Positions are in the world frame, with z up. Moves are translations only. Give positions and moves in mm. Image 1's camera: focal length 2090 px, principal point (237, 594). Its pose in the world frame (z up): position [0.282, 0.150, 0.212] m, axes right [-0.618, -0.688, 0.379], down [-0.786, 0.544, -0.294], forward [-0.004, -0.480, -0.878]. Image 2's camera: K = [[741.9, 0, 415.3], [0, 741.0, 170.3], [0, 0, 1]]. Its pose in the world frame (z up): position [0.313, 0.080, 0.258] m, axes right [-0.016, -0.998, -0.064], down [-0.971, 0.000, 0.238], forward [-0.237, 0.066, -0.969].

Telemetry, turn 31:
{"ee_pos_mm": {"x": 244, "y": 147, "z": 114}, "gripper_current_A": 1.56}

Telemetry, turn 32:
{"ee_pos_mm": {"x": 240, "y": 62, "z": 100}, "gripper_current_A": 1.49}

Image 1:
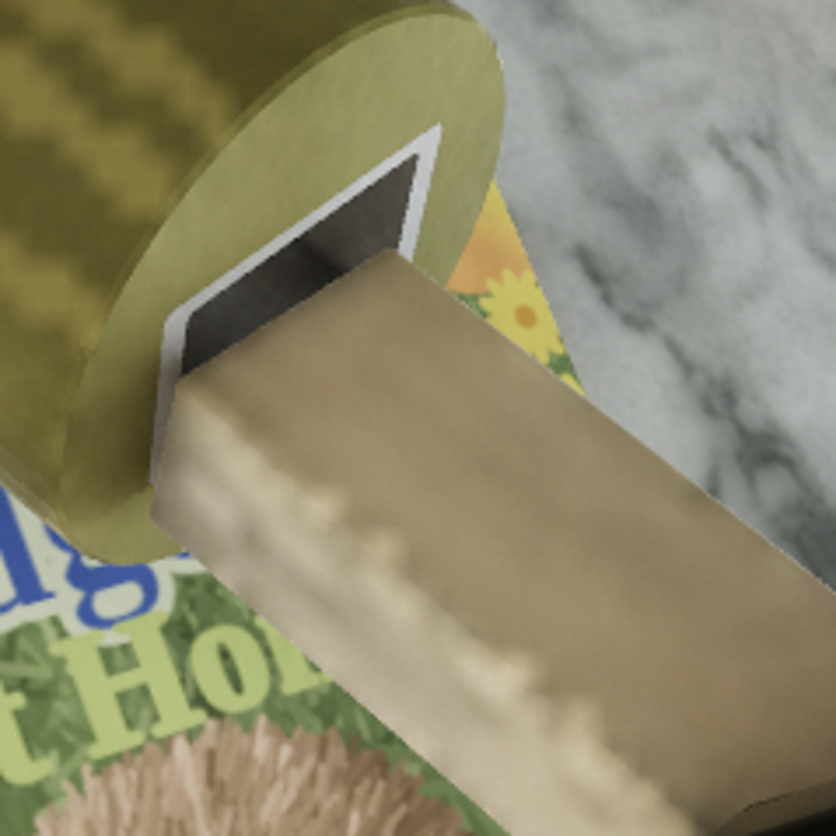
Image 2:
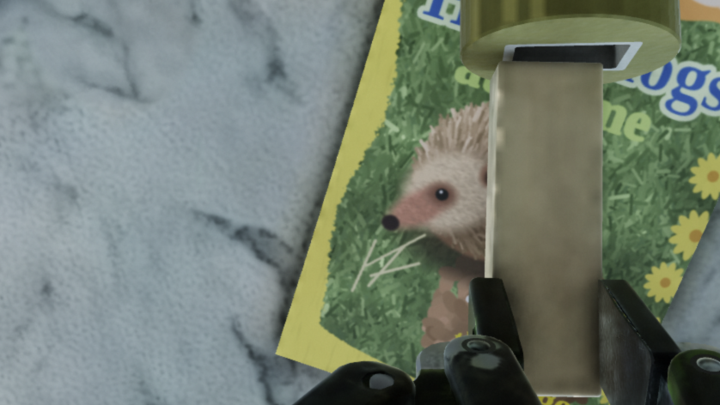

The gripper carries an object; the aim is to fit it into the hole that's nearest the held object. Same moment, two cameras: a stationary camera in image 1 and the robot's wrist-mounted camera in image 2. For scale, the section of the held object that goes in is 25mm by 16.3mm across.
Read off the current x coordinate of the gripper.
240
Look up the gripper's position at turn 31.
{"x": 244, "y": 147, "z": 114}
